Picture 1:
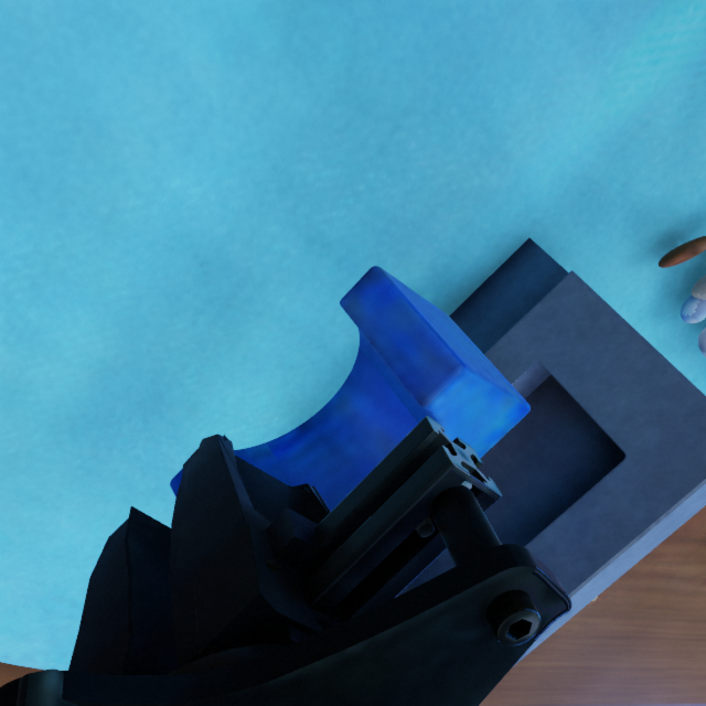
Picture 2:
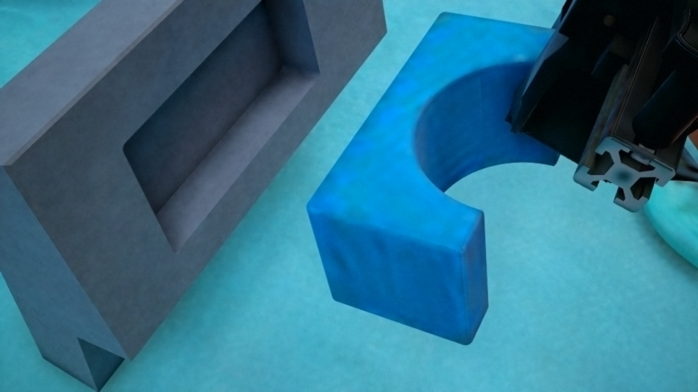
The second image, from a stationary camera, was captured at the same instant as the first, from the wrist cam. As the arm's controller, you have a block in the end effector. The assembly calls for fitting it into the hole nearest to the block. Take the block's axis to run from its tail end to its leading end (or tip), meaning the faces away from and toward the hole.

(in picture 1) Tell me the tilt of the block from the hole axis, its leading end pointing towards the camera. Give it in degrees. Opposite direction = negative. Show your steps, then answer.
If it were straight, the block would be seen about 31° from end-on
It's seen about 32° from end-on
Its tail end leans 32 - 31 = 1° farther from the camera, so its leading end points closer to the camera
Answer: 1

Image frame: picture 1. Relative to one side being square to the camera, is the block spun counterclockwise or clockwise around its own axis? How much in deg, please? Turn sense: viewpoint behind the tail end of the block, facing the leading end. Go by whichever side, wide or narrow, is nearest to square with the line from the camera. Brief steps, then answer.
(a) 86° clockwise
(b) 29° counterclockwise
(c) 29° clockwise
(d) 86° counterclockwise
Across its leading end, its midline runs from (290, 553) to (489, 359)
Square to the camera, that would run from (334, 597) to (436, 327)
So it's rolled about 29° clockwise
Answer: c

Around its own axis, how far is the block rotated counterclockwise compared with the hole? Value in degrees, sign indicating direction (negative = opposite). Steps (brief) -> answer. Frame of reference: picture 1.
Across its leading end, its midline runs from (290, 553) to (489, 359)
Matched to the hole, that would run from (289, 552) to (490, 360)
So it's rolled about 1° counterclockwise
Answer: 1

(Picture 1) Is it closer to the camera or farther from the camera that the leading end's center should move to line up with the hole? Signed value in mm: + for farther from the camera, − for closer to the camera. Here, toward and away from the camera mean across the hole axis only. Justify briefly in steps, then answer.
Picture 1: leading end at (386, 459), hole at (481, 495)
Picture 2: leading end at (387, 150), hole at (236, 105)
Let g be the gap along the axis, d the offset away from picture 1's camera, and s the offset downward in picture 1
s ≈ 0.2 mm
In picture 1 it looks 20.5 mm out along the axis: 0.41 g + 0.91 d = 20.5
In picture 2 it looks 31.8 mm out along the axis: 0.82 g + 0.56 d + 0.12 s = 31.8
Solving: g = 33.8 mm, d = 7.3 mm
Answer: -7.3
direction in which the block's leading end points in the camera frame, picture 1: [0.53, 0.30, 0.79]
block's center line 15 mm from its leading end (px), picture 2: (455, 168)
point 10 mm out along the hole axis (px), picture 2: (275, 115)
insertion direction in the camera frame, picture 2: [-0.86, -0.25, 0.43]
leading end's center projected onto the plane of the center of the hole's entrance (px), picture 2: (253, 115)
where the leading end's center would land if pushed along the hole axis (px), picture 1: (455, 486)

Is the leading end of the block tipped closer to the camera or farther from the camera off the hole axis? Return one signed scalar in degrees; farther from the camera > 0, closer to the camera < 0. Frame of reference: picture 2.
-1

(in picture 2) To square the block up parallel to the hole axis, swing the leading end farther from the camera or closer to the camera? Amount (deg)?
1° farther
